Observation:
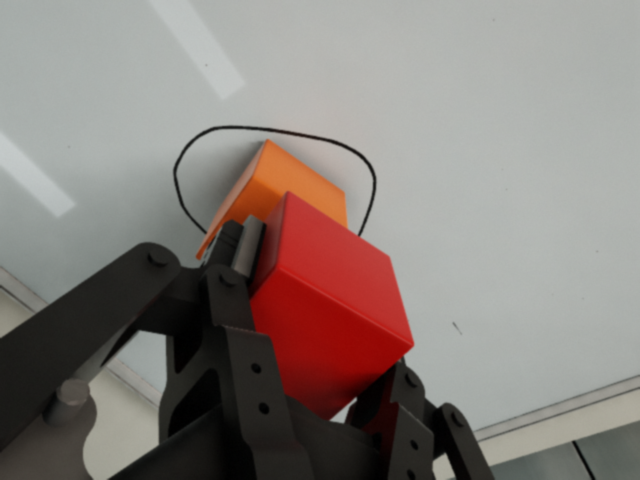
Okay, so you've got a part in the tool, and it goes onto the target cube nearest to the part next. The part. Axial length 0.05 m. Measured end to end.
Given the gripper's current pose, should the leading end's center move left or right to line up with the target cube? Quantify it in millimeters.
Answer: Left, 15.1 mm
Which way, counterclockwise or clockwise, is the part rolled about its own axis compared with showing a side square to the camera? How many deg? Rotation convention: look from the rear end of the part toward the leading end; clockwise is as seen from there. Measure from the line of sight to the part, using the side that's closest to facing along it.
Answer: Clockwise, 33°
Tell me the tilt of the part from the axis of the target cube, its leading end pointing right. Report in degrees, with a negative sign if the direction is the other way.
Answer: -1
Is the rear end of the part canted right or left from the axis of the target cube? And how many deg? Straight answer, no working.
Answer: Right, 1°
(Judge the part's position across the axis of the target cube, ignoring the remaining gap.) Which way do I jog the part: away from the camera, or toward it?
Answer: away
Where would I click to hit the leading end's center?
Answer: (304,267)
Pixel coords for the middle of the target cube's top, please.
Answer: (270,249)
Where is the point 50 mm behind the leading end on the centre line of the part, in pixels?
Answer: (300,359)
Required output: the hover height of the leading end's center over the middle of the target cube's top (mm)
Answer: 15.7 mm
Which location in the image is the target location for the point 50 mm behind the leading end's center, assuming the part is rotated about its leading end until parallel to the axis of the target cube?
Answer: (296,362)
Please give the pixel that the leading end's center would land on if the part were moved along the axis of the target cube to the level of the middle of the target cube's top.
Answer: (306,246)
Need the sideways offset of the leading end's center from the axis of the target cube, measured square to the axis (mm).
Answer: 15.7 mm
